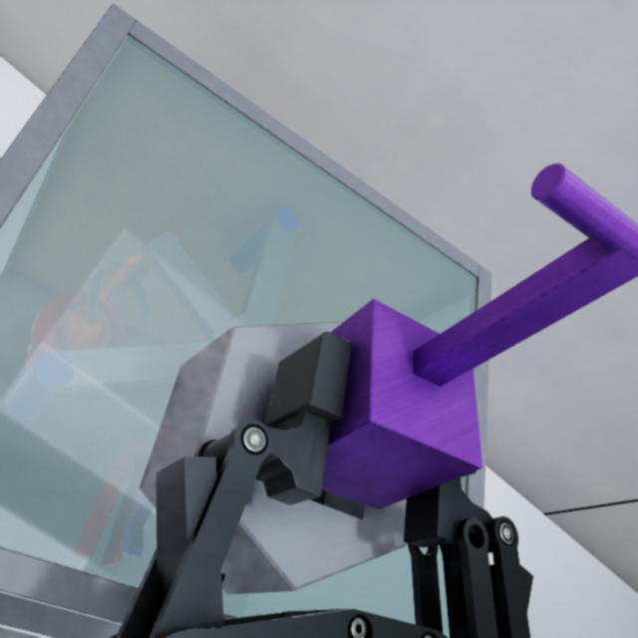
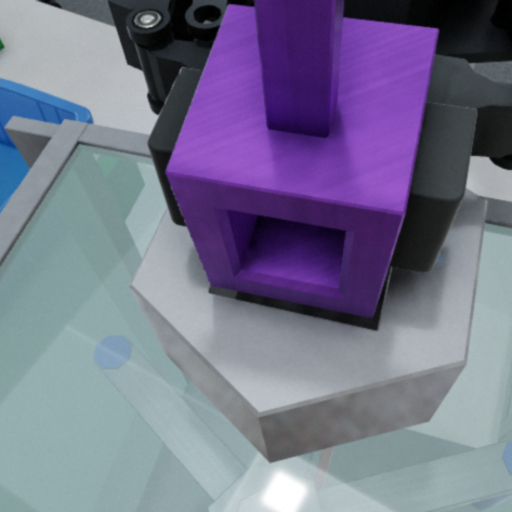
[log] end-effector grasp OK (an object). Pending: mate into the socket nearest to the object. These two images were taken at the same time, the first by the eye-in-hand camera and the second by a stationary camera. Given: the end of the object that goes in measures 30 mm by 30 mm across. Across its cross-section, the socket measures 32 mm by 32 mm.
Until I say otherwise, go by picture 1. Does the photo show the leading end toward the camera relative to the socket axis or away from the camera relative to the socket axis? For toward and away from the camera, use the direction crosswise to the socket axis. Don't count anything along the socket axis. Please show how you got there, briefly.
Picture 1: leading end at (333, 435), socket at (322, 438)
Picture 2: leading end at (307, 230), socket at (311, 241)
Let g be the gap along the axis, d the offset away from picture 1's camera, and s the offset downward in picture 1
s ≈ 0.3 mm
In picture 1 it looks 2.8 mm out along the axis: 0.62 g + 0.79 d = 2.8
In picture 2 it looks 2.1 mm out along the axis: 0.59 g - 0.32 d + 0.74 s = 2.1
Solving: g = 3.6 mm, d = 0.7 mm
Answer: Away
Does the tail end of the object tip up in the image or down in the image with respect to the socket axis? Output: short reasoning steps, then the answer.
Leading end at (333, 435)
50 mm back along its center line: (484, 347)
If it were straight, that would be at (490, 376)
The difference has a component of 29.8 px up in the image
At about 5.3 px/mm, that's 29.8 / 5.3 = 5.6 mm
Its tail end leans asin(5.6 / 50) = 6° that way, so its leading end points down in the image
Answer: Up
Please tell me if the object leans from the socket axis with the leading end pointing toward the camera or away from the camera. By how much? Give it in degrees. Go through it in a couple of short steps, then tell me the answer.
Leading end at (333, 435)
50 mm back along its center line: (484, 347)
If it were straight, that would be at (490, 376)
The difference has a component of 7.3 px away from the camera
At about 3.07 px/mm, that's 7.3 / 3.07 = 2.4 mm
Its tail end leans asin(2.4 / 50) = 3° that way, so its leading end points toward the camera
Answer: Toward, 3°
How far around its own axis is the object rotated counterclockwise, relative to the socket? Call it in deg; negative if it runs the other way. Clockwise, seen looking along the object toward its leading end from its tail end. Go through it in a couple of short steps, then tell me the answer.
Across its leading end, its midline runs from (329, 493) to (336, 384)
Matched to the socket, that would run from (328, 492) to (338, 384)
So it's rolled about 2° counterclockwise
Answer: 2
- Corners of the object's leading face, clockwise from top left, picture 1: (289, 363), (380, 403), (379, 510), (275, 474)
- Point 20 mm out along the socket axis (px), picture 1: (373, 419)
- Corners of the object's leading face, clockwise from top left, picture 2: (251, 153), (400, 177), (372, 319), (209, 285)
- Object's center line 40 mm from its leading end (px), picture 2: (307, 60)
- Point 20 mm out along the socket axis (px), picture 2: (312, 167)
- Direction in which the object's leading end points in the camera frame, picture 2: [0.07, 0.37, 0.93]
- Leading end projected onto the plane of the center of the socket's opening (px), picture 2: (307, 241)
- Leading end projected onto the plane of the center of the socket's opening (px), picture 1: (325, 438)
